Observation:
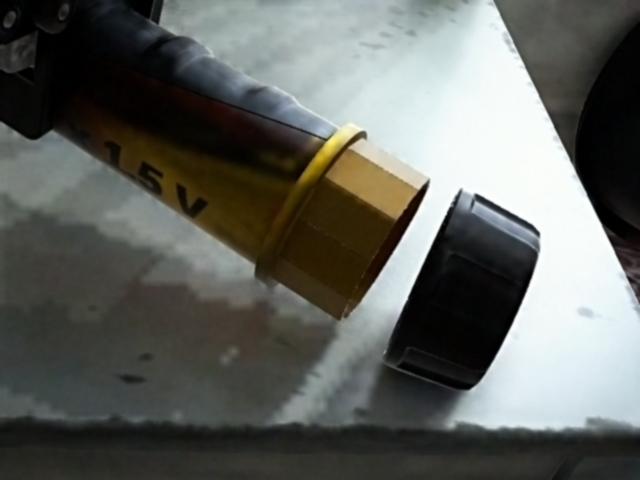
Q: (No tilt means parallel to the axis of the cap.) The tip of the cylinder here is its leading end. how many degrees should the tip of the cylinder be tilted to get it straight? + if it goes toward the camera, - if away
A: -3°

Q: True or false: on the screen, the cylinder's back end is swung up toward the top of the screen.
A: True

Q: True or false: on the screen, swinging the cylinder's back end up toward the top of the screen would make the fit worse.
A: True

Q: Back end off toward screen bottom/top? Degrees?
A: Toward screen top, 7°

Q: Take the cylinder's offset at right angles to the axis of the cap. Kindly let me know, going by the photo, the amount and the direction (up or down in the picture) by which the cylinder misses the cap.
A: Up, 2 mm

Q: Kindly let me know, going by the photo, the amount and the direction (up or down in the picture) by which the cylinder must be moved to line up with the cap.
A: Down, 2 mm
